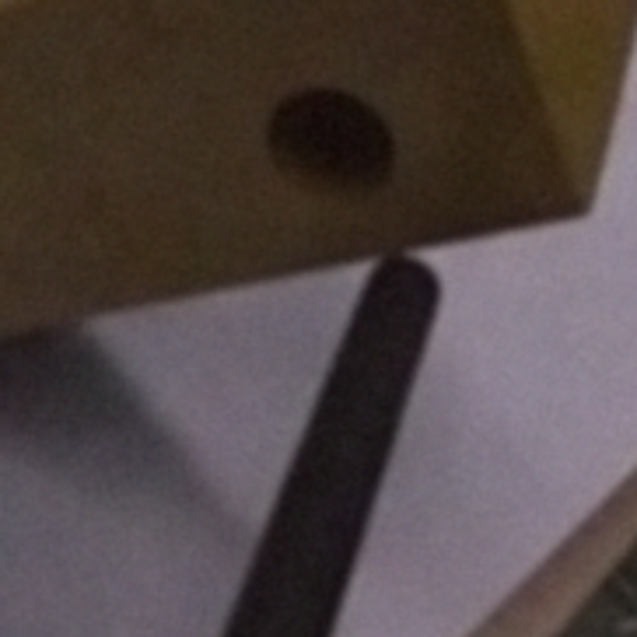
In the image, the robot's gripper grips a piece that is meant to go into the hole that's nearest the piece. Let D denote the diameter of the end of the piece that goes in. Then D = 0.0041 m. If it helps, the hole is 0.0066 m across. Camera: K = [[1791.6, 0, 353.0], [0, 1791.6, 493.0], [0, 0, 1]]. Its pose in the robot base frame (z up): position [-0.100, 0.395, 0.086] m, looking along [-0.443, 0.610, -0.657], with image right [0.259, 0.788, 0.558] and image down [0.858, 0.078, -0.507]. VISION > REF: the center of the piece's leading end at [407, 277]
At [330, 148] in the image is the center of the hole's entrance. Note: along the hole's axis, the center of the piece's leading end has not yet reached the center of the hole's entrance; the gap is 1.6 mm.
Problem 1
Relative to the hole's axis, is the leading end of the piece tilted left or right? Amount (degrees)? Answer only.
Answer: 0.0°
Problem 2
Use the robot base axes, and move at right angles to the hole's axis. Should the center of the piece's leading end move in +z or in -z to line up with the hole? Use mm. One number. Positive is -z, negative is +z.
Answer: -2.3
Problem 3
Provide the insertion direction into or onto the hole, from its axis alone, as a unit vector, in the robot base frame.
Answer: [-0.82, 0.57, 0.00]
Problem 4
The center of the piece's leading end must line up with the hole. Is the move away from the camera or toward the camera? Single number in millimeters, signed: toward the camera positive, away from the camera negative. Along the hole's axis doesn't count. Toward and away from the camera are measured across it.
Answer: 4.2
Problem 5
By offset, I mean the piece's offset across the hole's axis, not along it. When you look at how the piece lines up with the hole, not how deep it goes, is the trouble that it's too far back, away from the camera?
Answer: Yes
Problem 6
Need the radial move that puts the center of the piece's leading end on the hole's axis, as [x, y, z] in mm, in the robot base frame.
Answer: [-3.9, -5.7, 2.3]
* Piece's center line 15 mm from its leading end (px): [337, 469]
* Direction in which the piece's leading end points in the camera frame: [0.23, -0.65, 0.72]
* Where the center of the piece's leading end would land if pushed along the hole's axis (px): [414, 259]
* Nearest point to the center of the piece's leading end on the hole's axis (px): [322, 165]
